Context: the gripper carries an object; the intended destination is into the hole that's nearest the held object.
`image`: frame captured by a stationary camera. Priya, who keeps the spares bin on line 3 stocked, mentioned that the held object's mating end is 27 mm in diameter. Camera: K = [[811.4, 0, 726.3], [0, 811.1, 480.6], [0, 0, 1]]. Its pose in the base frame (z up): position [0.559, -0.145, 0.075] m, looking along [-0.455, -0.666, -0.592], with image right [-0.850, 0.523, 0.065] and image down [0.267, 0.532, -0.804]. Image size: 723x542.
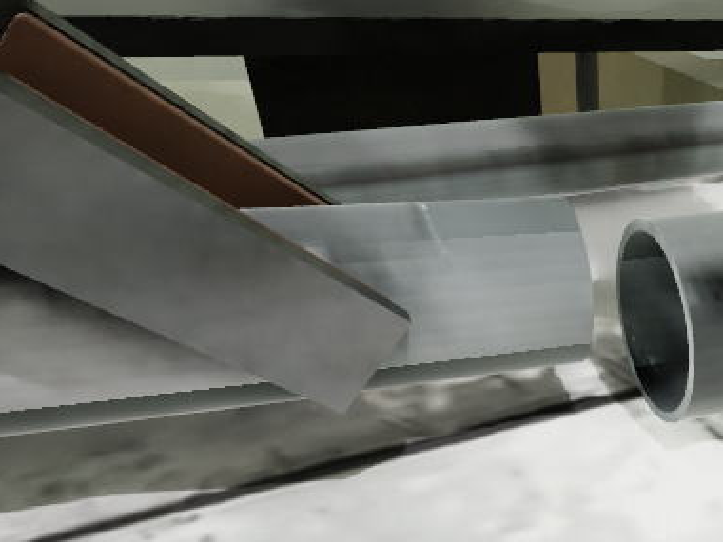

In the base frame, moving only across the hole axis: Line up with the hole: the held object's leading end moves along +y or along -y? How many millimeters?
13.1 mm +y
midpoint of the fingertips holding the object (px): (352, 305)
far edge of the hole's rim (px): (625, 325)
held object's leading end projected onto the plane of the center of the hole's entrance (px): (624, 273)
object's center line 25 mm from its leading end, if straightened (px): (412, 304)

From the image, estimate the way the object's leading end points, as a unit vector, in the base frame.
[-0.99, 0.10, -0.04]
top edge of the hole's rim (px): (638, 230)

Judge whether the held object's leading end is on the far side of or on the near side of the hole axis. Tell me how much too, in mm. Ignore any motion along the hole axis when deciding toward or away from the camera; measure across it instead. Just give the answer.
10.3 mm to the far side

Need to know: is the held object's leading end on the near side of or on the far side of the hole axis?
far side

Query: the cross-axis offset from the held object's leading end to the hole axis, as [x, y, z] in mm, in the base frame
[1.0, 13.1, -3.4]
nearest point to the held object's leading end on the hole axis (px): (596, 333)
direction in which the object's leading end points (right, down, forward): [0.89, -0.18, 0.41]

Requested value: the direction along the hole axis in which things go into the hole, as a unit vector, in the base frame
[-1.00, 0.08, 0.02]
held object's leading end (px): (568, 281)
